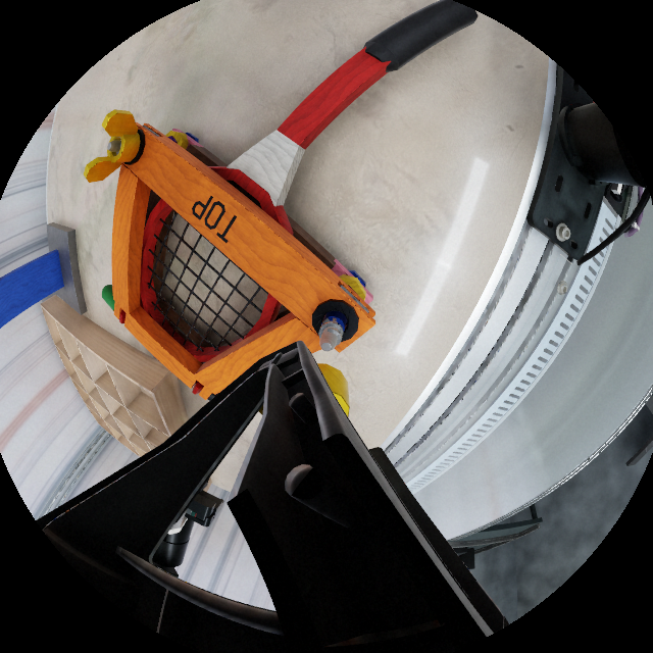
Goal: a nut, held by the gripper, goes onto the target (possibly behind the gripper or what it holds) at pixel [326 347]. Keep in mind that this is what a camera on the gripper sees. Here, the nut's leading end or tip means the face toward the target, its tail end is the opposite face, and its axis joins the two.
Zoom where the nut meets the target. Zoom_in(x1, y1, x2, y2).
zoom_in(250, 300, 370, 420)
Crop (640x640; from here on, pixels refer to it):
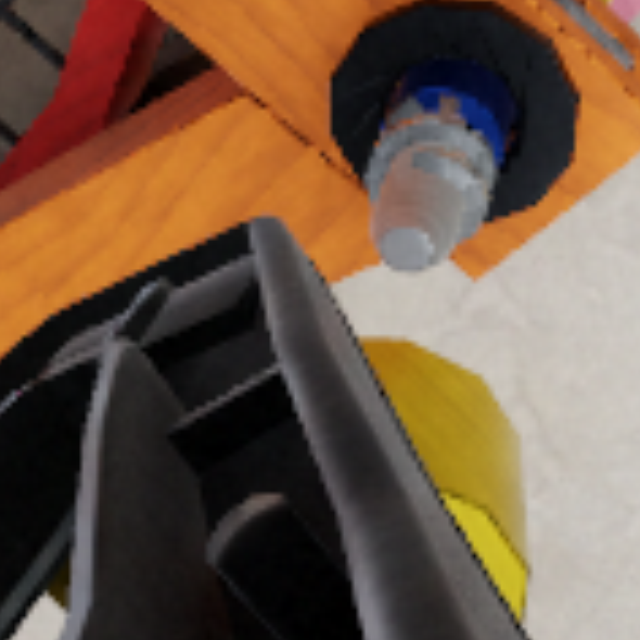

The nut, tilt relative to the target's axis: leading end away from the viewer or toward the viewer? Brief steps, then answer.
If it were straight, the nut would be seen about 45° from end-on
It's seen about 40° from end-on
Its tail end leans 45 - 40 = 5° toward the viewer, so its leading end points away from the viewer
Final answer: Away

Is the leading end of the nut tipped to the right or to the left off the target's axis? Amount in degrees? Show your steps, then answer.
Leading end at (362, 459)
10 mm back along its center line: (355, 555)
If it were straight, that would be at (330, 560)
The difference has a component of 21.5 px to the right
At about 15.27 px/mm, that's 21.5 / 15.27 = 1.4 mm
Its tail end leans asin(1.4 / 10) = 8° that way, so its leading end points to the left
Final answer: Left, 8°

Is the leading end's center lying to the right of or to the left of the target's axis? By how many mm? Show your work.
Leading end at (362, 459), target at (406, 251)
Gap along the axis ≈ 26.3 mm
Pushed straight on, it lands at (426, 255)
Its miss has a component of 21.1 px to the right
Scale that way ≈ 11.4 px/mm
Offset = 21.1 / 11.4 = 1.9 mm
Final answer: Right, 1.9 mm

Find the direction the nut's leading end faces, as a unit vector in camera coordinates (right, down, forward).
[0.02, -0.43, 0.90]

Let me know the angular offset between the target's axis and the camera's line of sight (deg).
36°

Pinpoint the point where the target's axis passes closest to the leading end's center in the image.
(337, 453)
